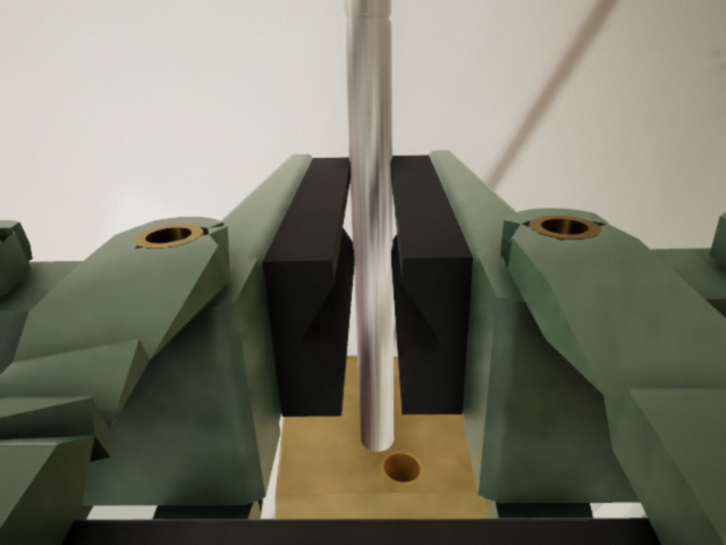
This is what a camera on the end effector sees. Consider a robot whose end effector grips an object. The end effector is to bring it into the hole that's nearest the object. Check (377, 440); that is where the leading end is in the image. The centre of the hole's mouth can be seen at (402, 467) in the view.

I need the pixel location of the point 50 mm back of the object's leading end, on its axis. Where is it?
(372, 258)
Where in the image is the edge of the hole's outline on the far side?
(403, 453)
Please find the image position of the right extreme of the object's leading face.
(393, 441)
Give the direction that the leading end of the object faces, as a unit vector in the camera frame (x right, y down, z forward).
[0.03, 0.90, 0.44]
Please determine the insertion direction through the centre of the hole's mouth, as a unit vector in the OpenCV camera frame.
[-0.06, 0.90, 0.43]
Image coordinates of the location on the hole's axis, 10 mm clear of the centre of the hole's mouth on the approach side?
(405, 437)
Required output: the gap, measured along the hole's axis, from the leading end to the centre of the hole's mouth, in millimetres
7.7 mm
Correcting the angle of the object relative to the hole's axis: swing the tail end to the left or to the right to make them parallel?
right
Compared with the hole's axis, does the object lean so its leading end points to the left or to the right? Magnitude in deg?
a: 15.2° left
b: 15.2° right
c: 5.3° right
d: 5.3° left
c
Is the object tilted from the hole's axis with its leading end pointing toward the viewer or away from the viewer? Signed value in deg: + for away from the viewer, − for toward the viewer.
1.2
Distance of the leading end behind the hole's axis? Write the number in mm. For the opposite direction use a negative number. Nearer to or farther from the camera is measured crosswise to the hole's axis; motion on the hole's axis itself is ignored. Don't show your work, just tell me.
0.1
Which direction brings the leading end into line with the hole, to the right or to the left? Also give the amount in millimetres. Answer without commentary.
right, 7.0 mm
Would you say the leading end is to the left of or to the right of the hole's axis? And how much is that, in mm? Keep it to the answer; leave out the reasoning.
left, 7.0 mm
